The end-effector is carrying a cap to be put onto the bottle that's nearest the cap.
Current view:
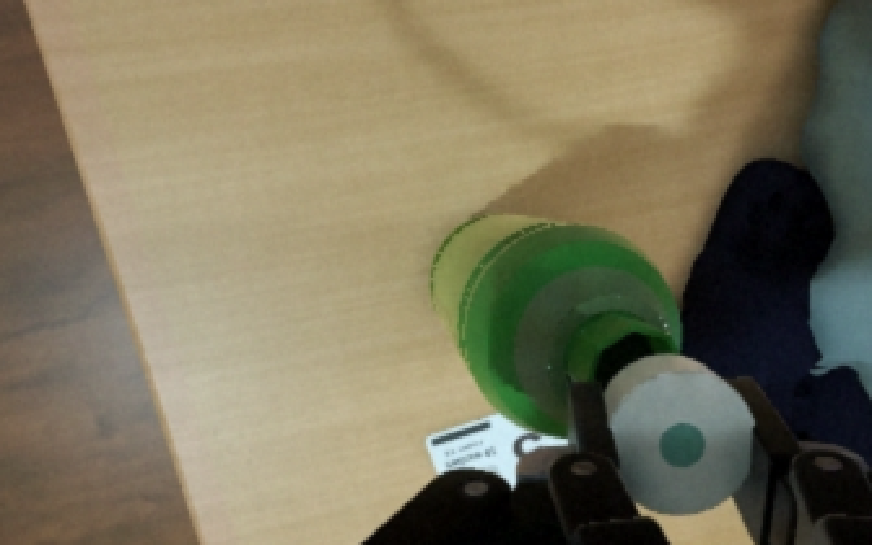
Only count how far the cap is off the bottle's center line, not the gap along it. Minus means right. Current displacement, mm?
-3.8 mm
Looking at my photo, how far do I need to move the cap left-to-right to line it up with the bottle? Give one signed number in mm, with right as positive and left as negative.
-3.8 mm
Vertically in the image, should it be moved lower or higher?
Higher
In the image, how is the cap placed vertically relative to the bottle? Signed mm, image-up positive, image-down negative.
-8.1 mm
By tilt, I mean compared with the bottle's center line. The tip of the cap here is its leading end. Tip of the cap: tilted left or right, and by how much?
Right by 11°
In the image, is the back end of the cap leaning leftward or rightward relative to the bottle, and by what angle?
Leftward, 11°
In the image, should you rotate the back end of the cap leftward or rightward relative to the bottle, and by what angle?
Rightward, 11°
